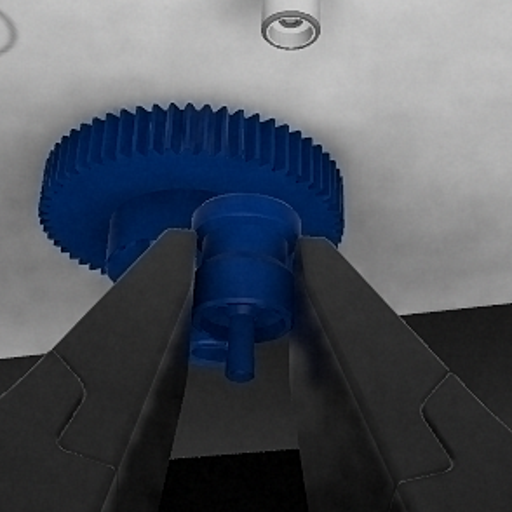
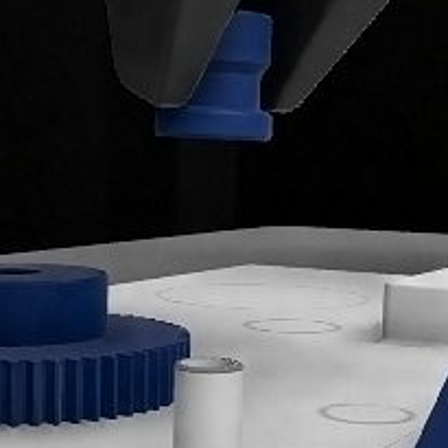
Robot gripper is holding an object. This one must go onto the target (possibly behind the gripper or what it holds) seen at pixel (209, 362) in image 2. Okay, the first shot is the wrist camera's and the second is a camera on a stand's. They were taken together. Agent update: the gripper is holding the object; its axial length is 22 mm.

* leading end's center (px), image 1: [246, 219]
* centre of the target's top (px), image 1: [290, 33]
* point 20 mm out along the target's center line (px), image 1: [289, 152]
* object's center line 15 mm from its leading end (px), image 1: [242, 322]
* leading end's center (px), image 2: [212, 138]
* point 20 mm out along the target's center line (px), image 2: [212, 194]
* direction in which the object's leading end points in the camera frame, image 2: [-0.05, 0.99, 0.13]
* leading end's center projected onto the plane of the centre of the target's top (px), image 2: [208, 351]
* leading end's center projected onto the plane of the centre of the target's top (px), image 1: [252, 60]

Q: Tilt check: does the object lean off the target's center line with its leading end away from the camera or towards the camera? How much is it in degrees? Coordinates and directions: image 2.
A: 0.8° away

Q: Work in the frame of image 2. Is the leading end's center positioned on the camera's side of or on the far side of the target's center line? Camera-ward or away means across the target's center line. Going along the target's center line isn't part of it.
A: far side

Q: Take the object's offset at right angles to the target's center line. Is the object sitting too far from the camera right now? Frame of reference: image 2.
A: Yes

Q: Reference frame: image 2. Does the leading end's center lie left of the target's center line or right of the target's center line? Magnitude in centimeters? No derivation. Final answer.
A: 0.01 cm left

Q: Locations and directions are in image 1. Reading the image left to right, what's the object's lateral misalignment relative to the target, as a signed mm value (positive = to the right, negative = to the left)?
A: -5.5 mm

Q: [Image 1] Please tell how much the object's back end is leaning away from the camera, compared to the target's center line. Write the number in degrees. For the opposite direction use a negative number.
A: -1.4
